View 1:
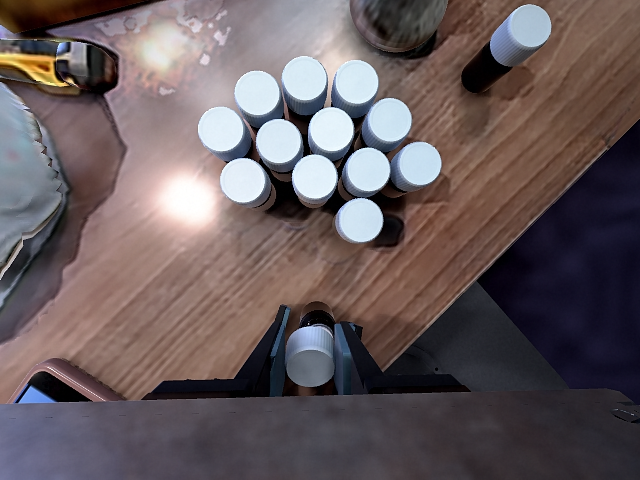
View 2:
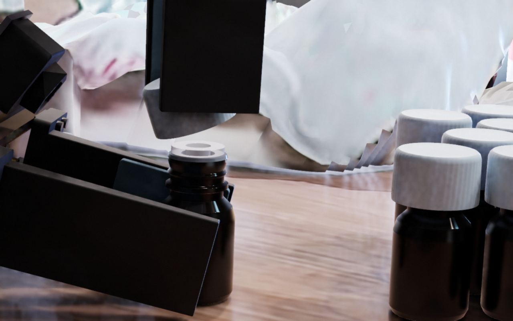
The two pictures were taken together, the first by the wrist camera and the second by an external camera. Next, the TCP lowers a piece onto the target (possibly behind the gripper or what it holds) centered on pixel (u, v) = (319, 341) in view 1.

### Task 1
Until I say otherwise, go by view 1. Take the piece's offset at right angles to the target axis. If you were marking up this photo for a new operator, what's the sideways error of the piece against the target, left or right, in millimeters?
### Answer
Left, 5.0 mm
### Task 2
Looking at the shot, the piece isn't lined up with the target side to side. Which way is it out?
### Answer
Left
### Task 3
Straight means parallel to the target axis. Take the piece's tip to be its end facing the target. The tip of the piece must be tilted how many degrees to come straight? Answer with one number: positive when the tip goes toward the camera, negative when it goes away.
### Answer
-19°
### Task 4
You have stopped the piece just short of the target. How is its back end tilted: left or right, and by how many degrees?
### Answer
Left, 2°
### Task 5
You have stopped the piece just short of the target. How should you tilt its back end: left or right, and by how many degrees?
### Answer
Right, 2°
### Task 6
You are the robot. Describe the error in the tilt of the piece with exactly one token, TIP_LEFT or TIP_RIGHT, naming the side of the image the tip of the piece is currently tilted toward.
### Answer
TIP_RIGHT
